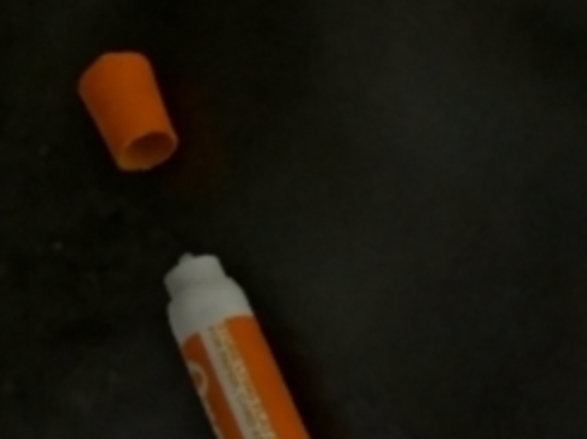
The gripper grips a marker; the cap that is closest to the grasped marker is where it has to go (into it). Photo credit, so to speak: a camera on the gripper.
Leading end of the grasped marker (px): (184, 255)
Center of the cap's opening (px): (146, 151)
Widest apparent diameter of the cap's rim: 59 px
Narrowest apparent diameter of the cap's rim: 31 px
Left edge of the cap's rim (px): (119, 163)
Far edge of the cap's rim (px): (152, 165)
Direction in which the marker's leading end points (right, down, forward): [-0.40, -0.90, 0.19]
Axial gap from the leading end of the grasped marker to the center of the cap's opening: 27.0 mm
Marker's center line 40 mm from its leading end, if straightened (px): (258, 422)
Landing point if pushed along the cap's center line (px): (142, 158)
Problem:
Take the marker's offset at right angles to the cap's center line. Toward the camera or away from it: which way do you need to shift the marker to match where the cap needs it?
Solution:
Toward
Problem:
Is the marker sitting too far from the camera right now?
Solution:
Yes
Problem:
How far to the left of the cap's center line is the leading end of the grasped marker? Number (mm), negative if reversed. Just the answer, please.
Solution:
+1.6
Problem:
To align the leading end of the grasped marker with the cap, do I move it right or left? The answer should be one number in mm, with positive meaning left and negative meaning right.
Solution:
-1.6
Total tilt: 1 degree
